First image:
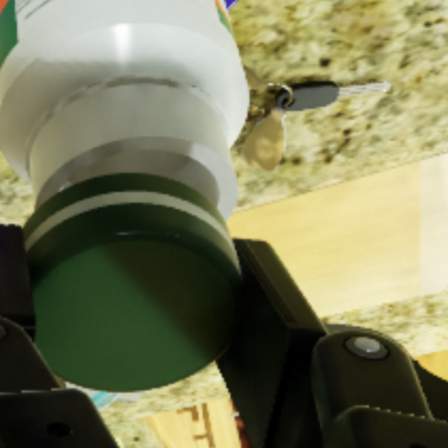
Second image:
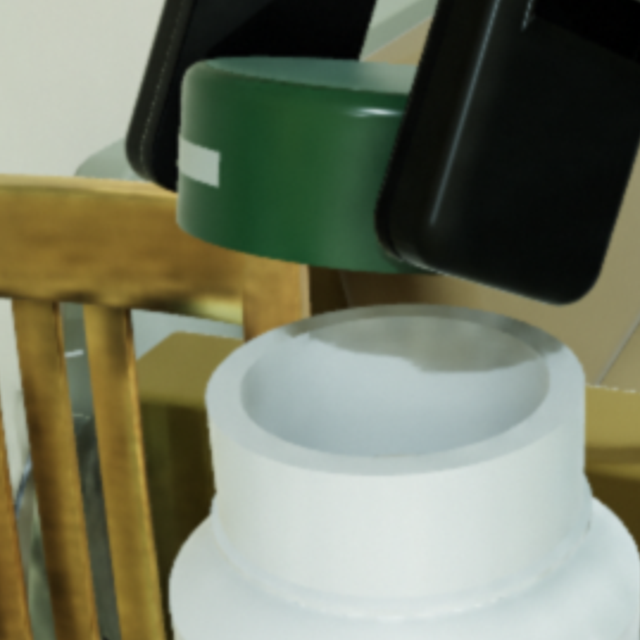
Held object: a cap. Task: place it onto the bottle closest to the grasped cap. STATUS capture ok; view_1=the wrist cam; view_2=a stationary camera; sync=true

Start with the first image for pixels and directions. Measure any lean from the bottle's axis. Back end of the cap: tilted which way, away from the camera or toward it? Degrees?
Toward the camera, 13°

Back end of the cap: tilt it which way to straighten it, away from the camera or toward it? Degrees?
Away from the camera, 13°

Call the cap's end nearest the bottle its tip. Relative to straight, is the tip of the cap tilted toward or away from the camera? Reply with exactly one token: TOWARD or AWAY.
AWAY

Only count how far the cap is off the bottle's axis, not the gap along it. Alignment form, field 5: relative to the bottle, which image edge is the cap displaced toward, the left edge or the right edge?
Left edge

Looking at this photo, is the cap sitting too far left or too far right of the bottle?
It's sitting too far left.

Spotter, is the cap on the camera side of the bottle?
Yes

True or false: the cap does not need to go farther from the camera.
False

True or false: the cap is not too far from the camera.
True
